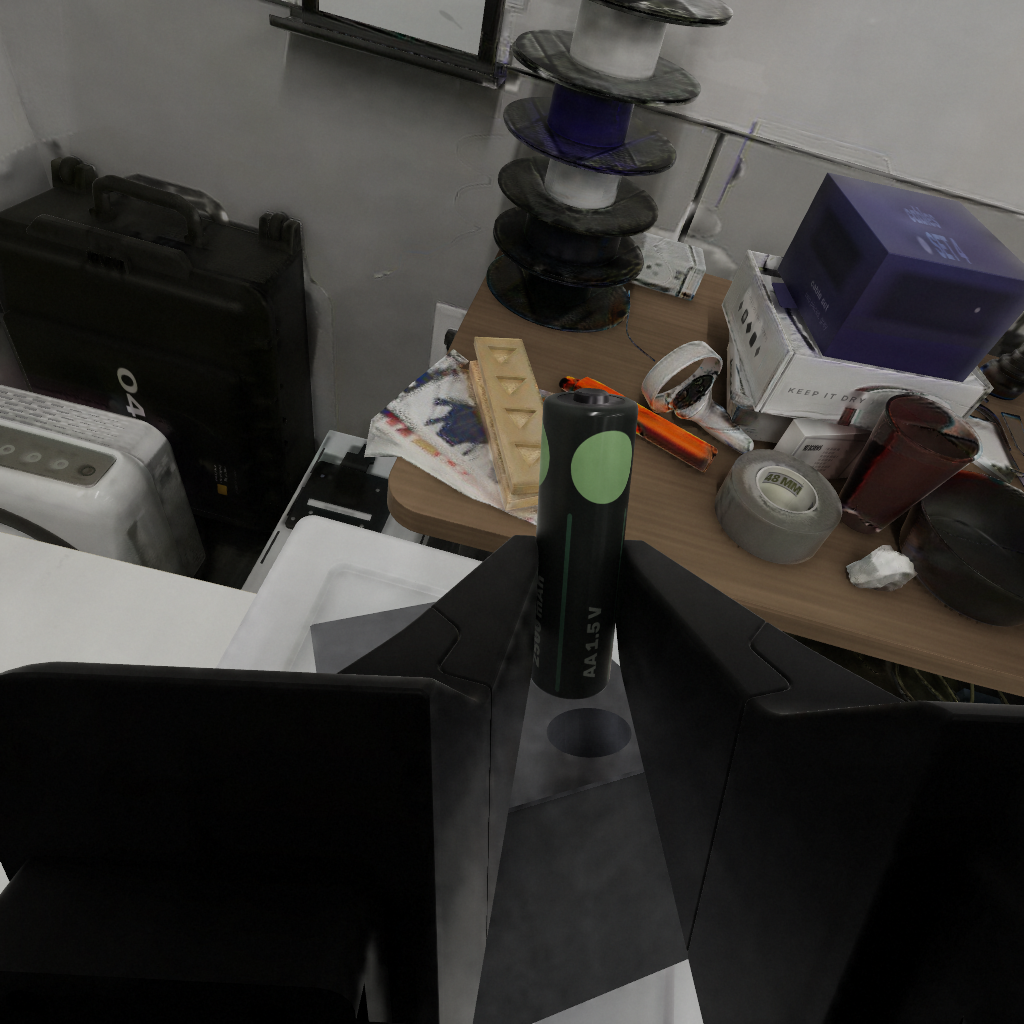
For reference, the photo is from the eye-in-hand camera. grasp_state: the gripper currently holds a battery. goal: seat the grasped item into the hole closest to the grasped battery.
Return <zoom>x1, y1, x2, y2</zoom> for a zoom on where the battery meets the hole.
<zoom>210, 300, 740, 830</zoom>
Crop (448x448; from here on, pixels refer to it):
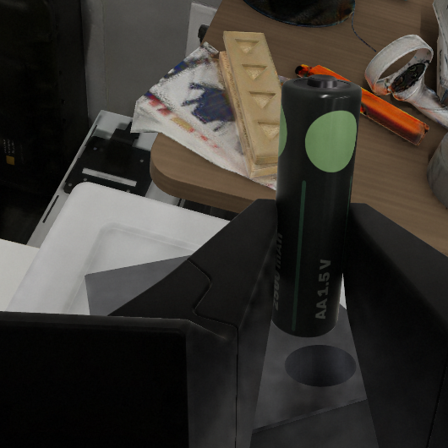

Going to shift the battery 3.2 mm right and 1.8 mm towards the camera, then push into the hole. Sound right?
No. Tilt the battery's rear end 5.6° left and 6.1° away from the camera, pivoting on its leading end. Then make that move, and guide it straight in.

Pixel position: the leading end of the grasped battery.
(303, 318)

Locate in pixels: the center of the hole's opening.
(320, 364)

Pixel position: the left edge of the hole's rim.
(284, 364)

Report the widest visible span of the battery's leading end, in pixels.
68 px

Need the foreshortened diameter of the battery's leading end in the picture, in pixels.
40 px

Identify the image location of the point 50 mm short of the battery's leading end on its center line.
(322, 80)

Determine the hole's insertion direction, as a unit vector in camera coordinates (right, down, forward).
[0.05, 0.96, 0.26]

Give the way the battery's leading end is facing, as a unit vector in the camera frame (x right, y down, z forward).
[-0.03, 0.93, 0.37]

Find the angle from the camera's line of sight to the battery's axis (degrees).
54.6°

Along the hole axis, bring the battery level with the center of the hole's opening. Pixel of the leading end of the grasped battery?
(304, 359)

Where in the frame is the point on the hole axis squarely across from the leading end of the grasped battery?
(319, 322)

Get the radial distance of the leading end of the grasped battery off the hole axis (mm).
3.7 mm
